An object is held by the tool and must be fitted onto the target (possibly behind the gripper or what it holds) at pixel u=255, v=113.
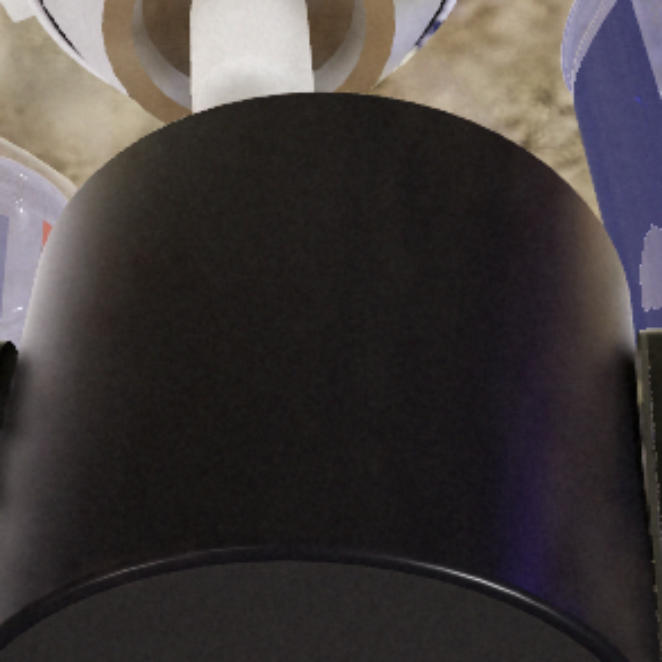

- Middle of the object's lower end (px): [332, 332]
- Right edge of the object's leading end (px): [631, 331]
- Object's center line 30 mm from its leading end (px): [315, 603]
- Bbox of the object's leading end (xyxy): [36, 89, 631, 531]
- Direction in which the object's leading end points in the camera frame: [0.02, -0.67, 0.74]
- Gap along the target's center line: 30.9 mm
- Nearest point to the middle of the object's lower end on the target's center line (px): [268, 333]
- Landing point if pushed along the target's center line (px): [312, 113]
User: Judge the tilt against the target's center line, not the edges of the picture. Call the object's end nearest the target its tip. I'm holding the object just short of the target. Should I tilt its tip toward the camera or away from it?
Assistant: Toward the camera.
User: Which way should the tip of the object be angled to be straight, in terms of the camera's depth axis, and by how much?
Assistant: Toward the camera, 2°
